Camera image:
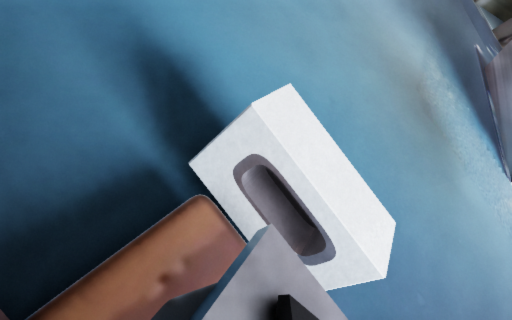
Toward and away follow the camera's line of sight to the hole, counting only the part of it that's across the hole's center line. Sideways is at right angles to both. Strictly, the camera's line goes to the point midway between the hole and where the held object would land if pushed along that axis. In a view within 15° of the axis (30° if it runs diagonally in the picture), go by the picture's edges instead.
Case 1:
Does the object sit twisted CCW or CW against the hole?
It sits twisted 2° CW.

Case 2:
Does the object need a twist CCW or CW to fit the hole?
It needs a 2° twist CCW.

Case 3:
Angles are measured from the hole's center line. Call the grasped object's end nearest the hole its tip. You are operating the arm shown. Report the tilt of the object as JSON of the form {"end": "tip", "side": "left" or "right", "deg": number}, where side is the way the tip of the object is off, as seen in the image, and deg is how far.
{"end": "tip", "side": "right", "deg": 2}

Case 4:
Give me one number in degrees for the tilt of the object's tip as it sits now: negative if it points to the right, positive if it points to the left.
-2°

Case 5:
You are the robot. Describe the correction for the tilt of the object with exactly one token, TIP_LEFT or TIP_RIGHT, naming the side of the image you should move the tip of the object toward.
TIP_LEFT

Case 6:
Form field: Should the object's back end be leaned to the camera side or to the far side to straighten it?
The back end should be leaned 12° to the camera side.

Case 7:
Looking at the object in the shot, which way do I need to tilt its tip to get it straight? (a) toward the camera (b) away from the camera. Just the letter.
b

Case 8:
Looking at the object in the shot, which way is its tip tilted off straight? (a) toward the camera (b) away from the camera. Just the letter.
a

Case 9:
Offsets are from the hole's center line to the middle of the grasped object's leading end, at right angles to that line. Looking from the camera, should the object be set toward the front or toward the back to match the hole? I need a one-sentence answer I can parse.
It should be set toward the front.

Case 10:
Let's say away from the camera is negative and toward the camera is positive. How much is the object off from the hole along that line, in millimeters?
-22 mm

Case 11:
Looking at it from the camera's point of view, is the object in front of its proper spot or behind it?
behind

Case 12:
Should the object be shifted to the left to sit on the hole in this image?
No

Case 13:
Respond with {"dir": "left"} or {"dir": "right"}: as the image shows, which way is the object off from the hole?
{"dir": "left"}

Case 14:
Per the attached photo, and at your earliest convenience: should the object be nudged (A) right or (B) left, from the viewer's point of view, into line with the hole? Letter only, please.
A
